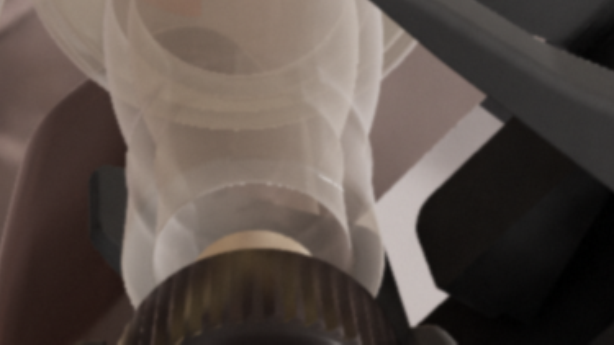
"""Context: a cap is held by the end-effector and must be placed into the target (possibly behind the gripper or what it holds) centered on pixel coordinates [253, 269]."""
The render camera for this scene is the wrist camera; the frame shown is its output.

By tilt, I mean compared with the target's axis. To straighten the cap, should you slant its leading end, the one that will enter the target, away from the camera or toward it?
toward

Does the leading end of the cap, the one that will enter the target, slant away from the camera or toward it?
away

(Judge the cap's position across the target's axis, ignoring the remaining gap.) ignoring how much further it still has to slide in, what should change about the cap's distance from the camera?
make it farther

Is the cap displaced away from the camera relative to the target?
No
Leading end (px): (255, 290)
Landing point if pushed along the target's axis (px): (253, 257)
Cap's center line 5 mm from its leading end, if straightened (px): (256, 324)
